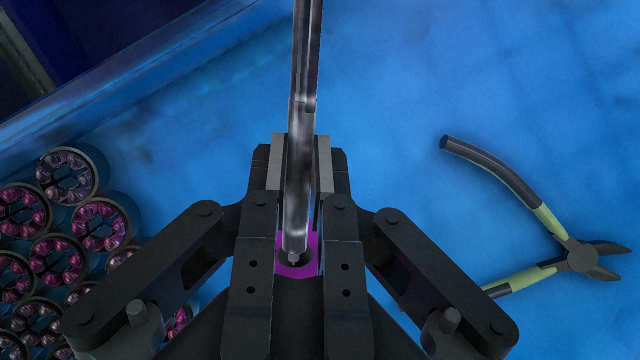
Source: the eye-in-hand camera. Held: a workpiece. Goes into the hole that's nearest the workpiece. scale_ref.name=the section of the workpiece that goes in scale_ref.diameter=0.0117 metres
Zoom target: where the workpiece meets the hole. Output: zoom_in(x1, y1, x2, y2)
zoom_in(220, 180, 360, 320)
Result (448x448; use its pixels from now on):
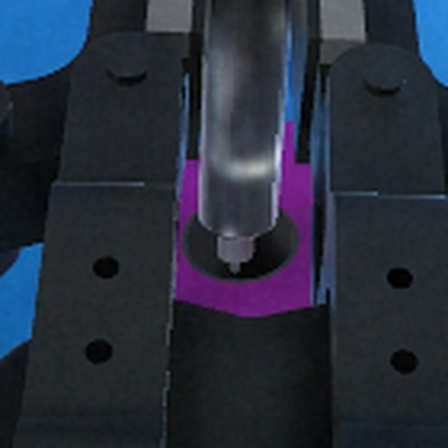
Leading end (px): [234, 271]
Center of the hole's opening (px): [240, 238]
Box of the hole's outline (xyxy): [185, 200, 294, 279]
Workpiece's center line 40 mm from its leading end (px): [247, 35]
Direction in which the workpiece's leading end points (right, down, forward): [-0.07, 0.90, 0.42]
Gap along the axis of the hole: 2 mm

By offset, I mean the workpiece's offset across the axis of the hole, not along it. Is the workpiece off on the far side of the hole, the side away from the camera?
No

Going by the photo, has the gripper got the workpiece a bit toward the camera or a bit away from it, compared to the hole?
A bit toward the camera, 8 mm.

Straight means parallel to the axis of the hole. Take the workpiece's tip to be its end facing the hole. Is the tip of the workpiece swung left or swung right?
It's swung left.

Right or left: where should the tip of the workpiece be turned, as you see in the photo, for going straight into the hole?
right

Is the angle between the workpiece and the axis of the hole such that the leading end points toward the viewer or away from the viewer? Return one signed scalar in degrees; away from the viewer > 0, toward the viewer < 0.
-12

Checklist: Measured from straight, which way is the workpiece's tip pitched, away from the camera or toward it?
The tip is pitched 12° toward the camera.
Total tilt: 12°
